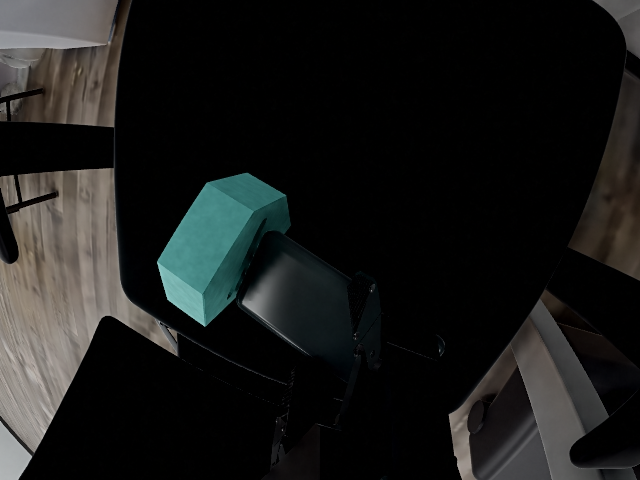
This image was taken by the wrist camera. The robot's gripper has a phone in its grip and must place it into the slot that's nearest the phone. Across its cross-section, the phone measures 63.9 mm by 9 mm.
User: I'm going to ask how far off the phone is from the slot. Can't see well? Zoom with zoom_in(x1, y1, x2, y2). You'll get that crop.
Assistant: zoom_in(190, 180, 380, 370)
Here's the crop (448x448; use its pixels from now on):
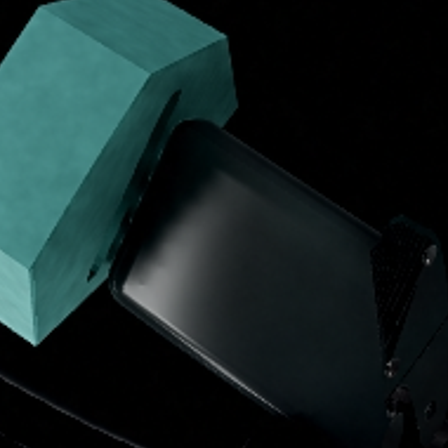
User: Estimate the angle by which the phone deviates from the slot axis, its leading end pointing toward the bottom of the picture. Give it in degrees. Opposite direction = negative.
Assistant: -3
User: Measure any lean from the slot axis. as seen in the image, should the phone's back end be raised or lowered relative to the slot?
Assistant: it should be raised.
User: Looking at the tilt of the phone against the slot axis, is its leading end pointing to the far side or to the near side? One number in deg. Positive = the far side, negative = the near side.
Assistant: 7
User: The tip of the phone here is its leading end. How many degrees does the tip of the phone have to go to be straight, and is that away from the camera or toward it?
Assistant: 7°, toward the camera
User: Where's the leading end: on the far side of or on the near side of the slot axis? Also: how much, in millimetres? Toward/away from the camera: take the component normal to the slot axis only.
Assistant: Can't tell exactly from this view: somewhere between 0 mm and 13 mm to the far side. A closer look or another angle would help.
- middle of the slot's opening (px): (130, 191)
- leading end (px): (140, 202)
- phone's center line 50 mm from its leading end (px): (288, 307)
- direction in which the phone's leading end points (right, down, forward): [-0.82, -0.53, 0.19]
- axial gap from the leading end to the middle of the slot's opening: 2 mm
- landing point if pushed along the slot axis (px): (133, 198)
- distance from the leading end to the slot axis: 8 mm
